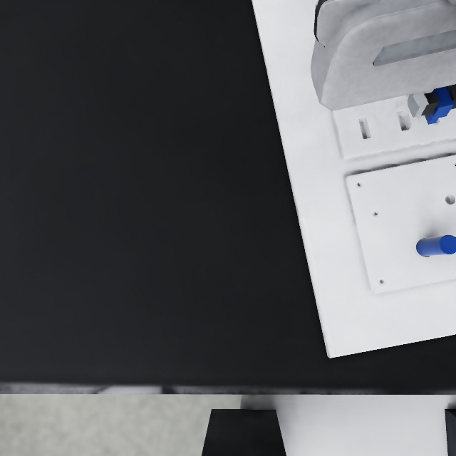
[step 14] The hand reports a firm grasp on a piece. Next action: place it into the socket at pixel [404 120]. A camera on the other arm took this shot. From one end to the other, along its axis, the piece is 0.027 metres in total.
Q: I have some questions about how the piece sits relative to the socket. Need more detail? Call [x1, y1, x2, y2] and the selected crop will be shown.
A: [356, 60, 456, 160]
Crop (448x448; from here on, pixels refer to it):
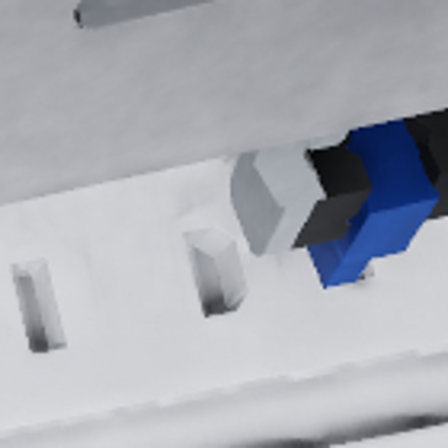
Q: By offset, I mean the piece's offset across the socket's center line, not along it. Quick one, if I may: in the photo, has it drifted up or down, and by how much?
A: Down, 9.1 mm
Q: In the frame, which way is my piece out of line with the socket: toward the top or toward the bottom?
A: bottom
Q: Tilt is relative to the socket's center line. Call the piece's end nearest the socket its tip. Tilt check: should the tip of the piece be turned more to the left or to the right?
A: left
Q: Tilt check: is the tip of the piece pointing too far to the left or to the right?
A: right
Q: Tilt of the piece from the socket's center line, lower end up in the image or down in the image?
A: down
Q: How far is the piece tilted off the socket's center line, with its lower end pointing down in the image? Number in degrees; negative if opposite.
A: 13
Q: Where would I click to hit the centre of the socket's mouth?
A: (218, 269)
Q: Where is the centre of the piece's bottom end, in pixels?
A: (330, 247)
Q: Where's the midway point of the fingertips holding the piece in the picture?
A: (351, 207)
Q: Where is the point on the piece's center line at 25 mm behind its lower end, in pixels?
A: (379, 162)
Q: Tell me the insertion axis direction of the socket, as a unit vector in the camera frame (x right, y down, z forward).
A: [0.04, 0.10, 0.99]
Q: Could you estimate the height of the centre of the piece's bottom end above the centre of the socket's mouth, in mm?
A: 34.9 mm
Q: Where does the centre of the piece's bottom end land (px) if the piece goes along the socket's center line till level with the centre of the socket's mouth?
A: (250, 312)
